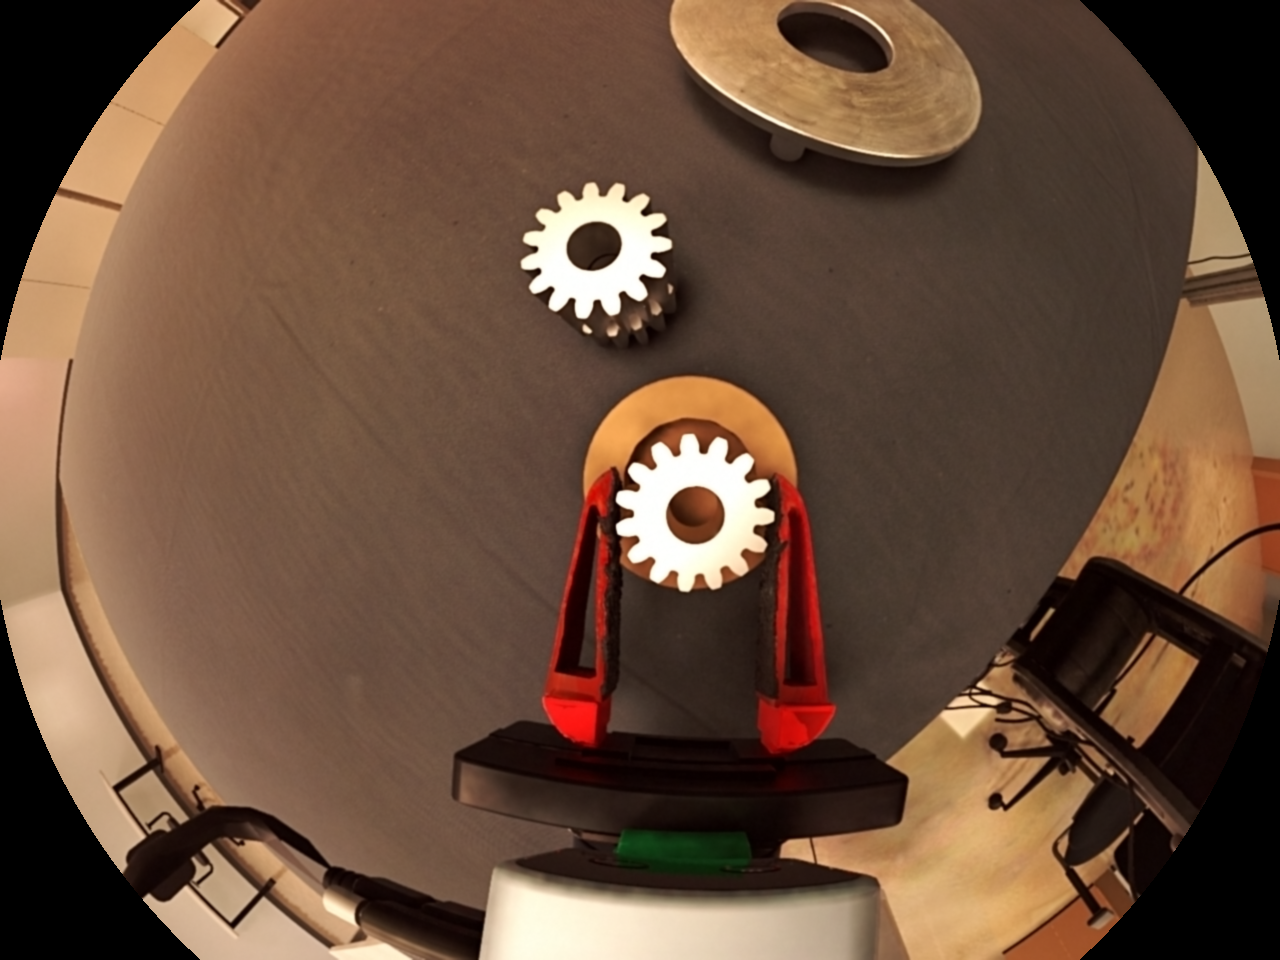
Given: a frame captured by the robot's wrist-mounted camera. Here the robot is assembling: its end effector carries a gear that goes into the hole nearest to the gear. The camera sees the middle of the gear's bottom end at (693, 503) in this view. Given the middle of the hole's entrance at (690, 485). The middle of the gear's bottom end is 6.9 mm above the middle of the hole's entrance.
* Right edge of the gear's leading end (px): (759, 503)
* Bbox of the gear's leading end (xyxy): [627, 435, 759, 567]
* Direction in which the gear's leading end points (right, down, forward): [0.10, -0.08, 0.99]
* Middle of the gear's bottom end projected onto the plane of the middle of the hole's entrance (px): (692, 499)
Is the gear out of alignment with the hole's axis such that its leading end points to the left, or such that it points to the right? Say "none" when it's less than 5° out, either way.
none
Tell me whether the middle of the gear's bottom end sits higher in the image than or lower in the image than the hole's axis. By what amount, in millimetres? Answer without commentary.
5 mm lower
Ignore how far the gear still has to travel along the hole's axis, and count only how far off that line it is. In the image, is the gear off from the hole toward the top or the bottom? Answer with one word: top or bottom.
bottom
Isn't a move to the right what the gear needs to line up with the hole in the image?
No
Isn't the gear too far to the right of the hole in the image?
Yes
